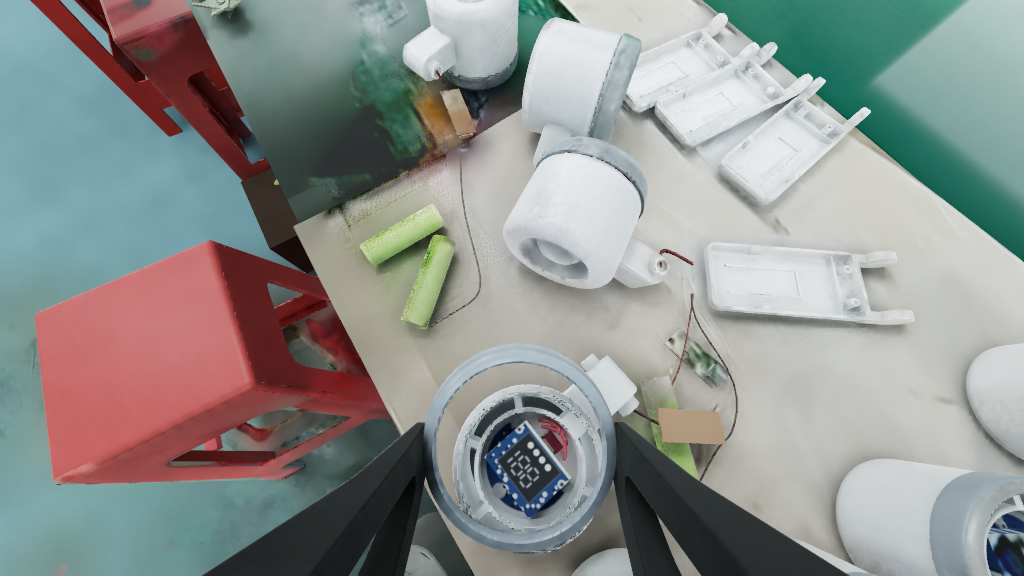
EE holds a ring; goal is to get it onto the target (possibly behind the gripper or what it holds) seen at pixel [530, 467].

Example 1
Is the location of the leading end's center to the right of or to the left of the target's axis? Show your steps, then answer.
Leading end at [518, 437], target at [530, 467]
Gap along the axis ≈ 16.3 mm
Pushed straight on, it lands at [517, 434]
Its miss has a component of 11.8 px left
Scale that way ≈ 2.77 px/mm
Offset = 11.8 / 2.77 = 4.3 mm
Answer: left
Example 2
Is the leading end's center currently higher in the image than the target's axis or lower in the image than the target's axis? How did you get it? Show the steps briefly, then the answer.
Leading end at [518, 437], target at [530, 467]
Gap along the axis ≈ 16.3 mm
Pushed straight on, it lands at [517, 434]
Its miss has a component of 33.2 px toward the top of the picture
Scale that way ≈ 3.04 px/mm
Offset = 33.2 / 3.04 = 10.9 mm
Answer: higher
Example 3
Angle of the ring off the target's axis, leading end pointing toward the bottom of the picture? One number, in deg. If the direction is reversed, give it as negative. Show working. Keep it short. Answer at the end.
Leading end at [518, 437]
10 mm back along its center line: [519, 448]
If it were straight, that would be at [519, 440]
The difference has a component of 8.1 px toward the bottom of the picture
At about 3.7 px/mm, that's 8.1 / 3.7 = 2.2 mm
Its back end leans asin(2.2 / 10) = 13° that way, so its leading end points toward the top of the picture
Answer: -13
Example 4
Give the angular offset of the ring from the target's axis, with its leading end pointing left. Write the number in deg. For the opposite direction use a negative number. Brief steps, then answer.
Leading end at [518, 437]
10 mm back along its center line: [519, 448]
If it were straight, that would be at [519, 440]
The difference has a component of 0.4 px left
At about 3.39 px/mm, that's 0.4 / 3.39 = 0.1 mm
Its back end leans asin(0.1 / 10) = 1° that way, so its leading end points right
Answer: -1
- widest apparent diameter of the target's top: 161 px
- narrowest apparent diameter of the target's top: 144 px
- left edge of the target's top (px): [457, 467]
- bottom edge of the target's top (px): [531, 553]
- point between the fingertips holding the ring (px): [519, 438]
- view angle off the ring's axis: 17°
